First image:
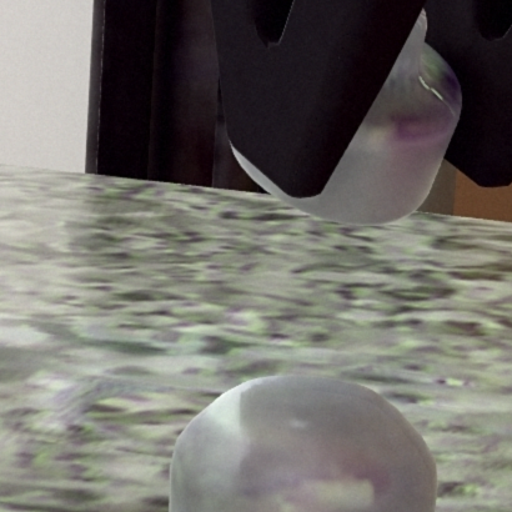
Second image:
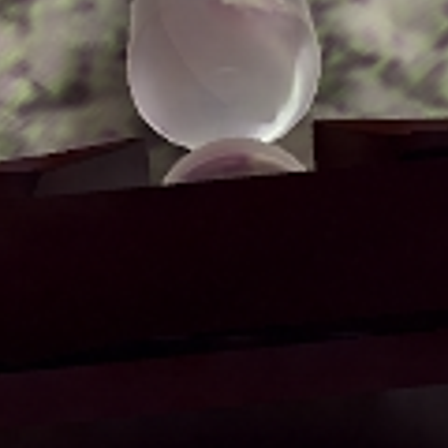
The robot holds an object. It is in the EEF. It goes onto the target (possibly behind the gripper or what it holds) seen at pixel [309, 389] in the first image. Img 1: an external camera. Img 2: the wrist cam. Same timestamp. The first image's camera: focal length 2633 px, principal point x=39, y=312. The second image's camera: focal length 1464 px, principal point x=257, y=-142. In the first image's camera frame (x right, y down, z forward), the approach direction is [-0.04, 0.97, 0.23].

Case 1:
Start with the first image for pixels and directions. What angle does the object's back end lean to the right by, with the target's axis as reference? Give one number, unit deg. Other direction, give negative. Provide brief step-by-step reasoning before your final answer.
Leading end at x=325, y=161
10 mm back along its center line: x=357, y=88
If it were straight, that would be at x=332, y=69
The difference has a component of 25.8 px to the right
At about 9.46 px/mm, that's 25.8 / 9.46 = 2.7 mm
Its back end leans asin(2.7 / 10) = 16° that way, so its leading end points to the left
Answer: 16

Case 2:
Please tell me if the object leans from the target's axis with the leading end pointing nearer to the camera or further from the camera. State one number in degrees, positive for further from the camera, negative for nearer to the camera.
25
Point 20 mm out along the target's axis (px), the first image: x=322, y=211
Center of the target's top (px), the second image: x=227, y=106
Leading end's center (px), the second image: x=238, y=222
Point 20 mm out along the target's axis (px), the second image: x=235, y=195
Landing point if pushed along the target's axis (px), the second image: x=228, y=105
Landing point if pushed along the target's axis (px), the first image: x=309, y=389
